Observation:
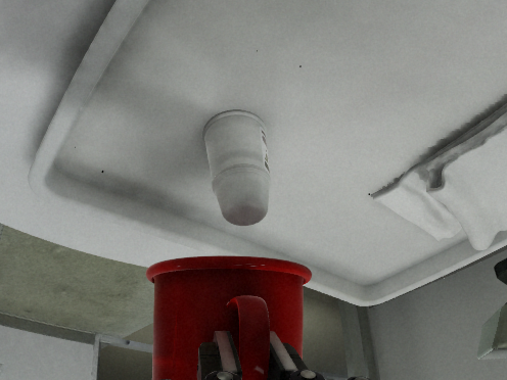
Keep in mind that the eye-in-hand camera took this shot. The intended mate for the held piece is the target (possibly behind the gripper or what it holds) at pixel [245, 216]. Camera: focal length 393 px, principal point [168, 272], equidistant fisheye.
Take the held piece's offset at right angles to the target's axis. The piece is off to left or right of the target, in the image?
Left
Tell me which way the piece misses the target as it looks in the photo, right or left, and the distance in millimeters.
Left, 12.3 millimeters
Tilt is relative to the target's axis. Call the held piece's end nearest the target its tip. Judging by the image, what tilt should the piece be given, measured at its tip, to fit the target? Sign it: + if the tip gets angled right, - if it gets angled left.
-4°
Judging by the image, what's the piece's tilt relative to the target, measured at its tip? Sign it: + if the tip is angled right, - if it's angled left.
4°
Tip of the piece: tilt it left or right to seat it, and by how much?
Left by 4°
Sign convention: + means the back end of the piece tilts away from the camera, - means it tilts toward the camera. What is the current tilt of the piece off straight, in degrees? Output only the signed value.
+16
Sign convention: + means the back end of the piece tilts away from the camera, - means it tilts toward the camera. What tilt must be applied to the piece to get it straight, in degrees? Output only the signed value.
-16
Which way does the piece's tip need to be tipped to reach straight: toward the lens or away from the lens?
Away from the lens, by 16°.
